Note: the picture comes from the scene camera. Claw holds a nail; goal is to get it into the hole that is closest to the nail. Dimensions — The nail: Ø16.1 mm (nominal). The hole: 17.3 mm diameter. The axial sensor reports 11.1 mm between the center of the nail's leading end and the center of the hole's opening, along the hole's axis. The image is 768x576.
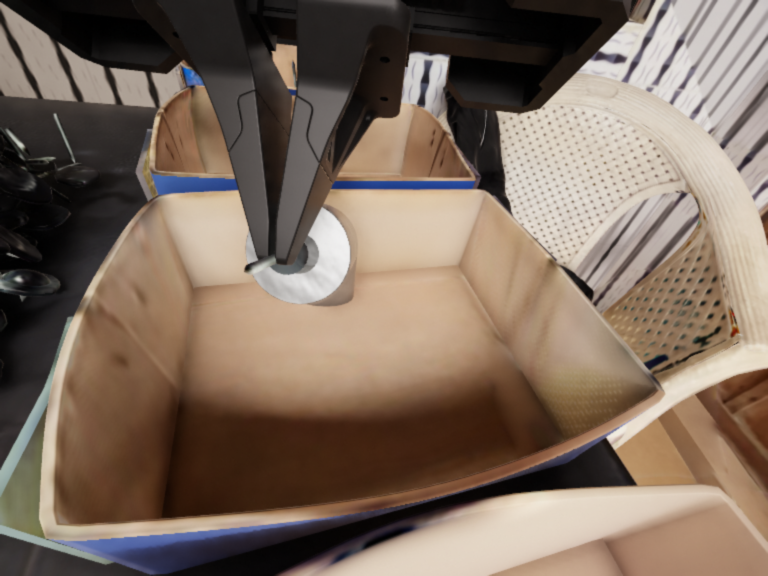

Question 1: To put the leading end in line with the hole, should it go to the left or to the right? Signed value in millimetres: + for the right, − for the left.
1
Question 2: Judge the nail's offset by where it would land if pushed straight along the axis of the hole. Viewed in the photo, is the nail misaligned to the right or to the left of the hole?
Left
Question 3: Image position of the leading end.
(287, 253)
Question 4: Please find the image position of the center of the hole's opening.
(298, 253)
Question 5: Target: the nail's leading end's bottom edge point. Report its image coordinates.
(288, 274)
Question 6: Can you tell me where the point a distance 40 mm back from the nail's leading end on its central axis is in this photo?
(247, 271)
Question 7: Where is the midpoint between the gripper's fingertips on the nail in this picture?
(279, 263)
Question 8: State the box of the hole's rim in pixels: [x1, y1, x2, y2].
[277, 232, 319, 273]
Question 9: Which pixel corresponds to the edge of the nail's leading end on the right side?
(309, 253)
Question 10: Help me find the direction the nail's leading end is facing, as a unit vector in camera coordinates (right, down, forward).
[-0.01, -0.22, 0.98]
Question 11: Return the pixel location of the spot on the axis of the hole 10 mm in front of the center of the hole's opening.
(291, 256)
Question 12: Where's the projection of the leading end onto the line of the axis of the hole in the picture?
(291, 256)
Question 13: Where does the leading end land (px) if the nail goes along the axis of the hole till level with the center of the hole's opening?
(294, 250)
